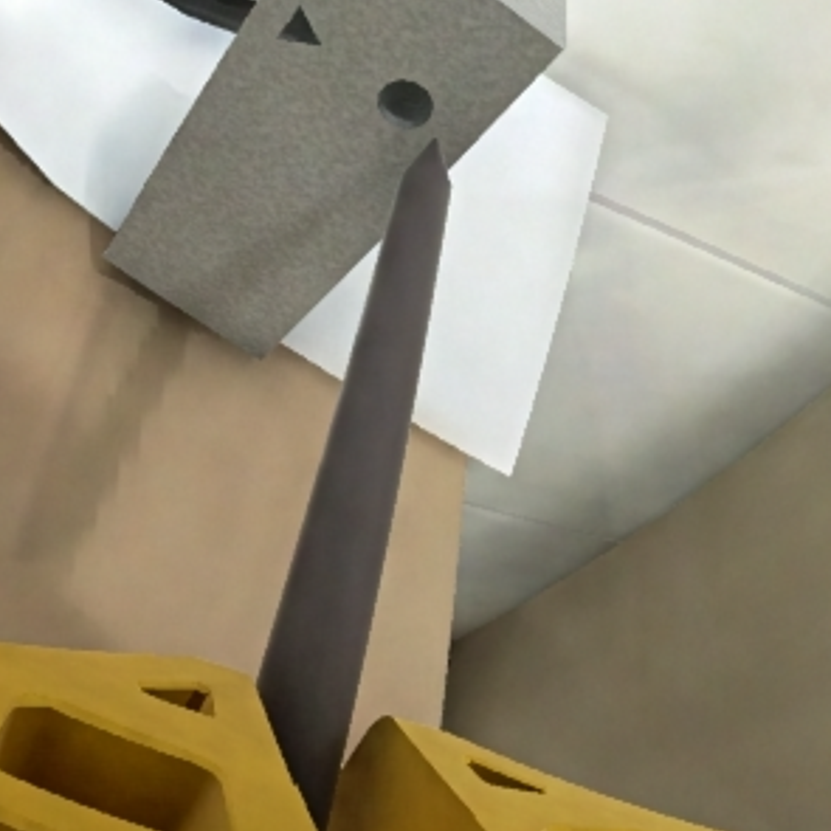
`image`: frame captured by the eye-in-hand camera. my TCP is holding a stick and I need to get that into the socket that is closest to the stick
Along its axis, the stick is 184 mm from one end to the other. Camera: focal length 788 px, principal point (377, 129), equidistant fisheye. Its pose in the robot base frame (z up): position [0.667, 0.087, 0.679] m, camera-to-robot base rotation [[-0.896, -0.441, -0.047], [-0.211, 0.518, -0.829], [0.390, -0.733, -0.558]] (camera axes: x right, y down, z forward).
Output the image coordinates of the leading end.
(435, 140)

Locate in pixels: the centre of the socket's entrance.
(405, 104)

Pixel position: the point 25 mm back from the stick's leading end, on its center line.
(416, 227)

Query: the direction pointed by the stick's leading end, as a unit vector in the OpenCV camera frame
[0.17, -0.48, 0.86]

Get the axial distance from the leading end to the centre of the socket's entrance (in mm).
6.1

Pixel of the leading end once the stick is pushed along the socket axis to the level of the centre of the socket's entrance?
(440, 121)

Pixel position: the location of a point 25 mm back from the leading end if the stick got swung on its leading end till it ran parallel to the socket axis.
(408, 233)

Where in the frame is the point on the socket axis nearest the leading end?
(398, 122)

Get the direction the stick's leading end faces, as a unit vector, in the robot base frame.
[0.02, -1.00, -0.06]

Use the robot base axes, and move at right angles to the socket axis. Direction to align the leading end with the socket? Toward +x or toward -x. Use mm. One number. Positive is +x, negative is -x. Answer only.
6.8

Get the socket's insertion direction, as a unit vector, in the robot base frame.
[0.00, -1.00, 0.00]

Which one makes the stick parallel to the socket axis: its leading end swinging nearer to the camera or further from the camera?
Nearer
